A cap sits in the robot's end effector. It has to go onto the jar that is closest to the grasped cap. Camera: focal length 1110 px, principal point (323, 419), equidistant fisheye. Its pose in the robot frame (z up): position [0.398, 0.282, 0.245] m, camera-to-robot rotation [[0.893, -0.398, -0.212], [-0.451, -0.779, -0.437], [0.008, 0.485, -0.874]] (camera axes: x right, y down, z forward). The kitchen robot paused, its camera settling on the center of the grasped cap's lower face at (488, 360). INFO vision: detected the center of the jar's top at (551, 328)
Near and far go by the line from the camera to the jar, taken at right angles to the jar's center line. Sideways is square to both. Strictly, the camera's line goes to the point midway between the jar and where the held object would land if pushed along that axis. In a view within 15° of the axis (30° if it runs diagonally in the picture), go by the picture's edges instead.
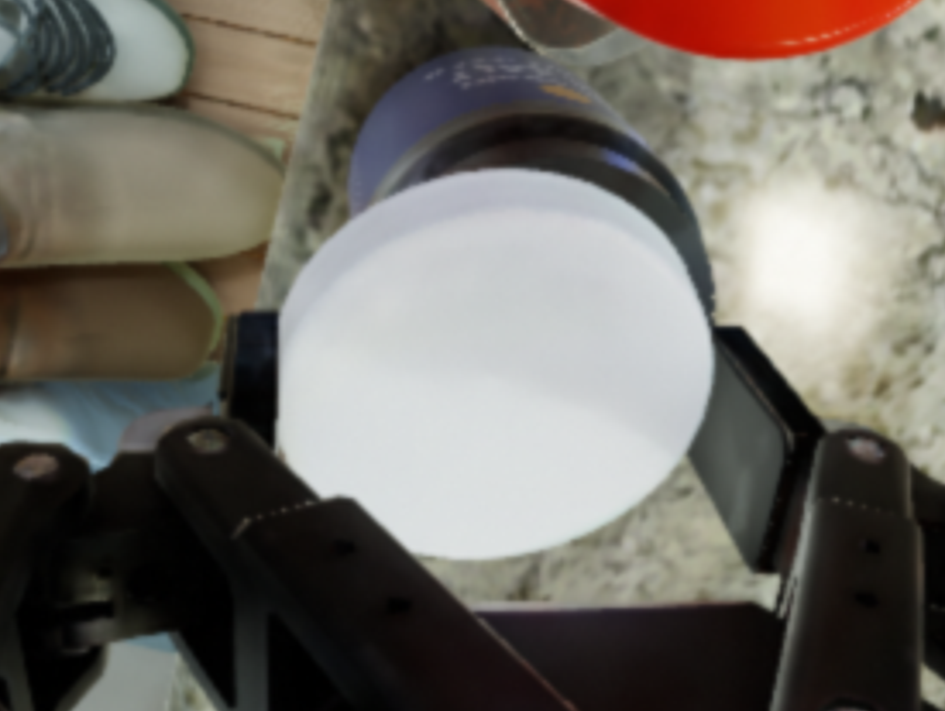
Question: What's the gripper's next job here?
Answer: Swing the cap's tail end 5 degrees right and 11 degrees towards the camera, pivoting on its leading end. Shift the cap 11.2 mm right and 6.1 mm away from the camera. Then push it straight on.

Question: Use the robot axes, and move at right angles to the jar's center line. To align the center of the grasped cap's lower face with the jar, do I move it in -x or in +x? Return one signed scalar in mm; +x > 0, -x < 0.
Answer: 10.9

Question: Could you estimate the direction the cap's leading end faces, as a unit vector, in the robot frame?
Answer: [0.09, 0.19, -0.98]

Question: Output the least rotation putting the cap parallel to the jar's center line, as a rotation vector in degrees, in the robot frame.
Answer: [-11, 5, 0]

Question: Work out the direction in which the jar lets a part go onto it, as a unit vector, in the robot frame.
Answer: [0.00, 0.00, -1.00]
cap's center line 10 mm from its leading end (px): (497, 403)
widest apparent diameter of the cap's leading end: 428 px
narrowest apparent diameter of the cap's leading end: 339 px
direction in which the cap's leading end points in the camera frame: [-0.01, -0.66, 0.75]
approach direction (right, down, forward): [-0.01, -0.49, 0.87]
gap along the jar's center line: 14.4 mm
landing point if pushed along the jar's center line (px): (476, 321)
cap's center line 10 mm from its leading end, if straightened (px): (498, 391)
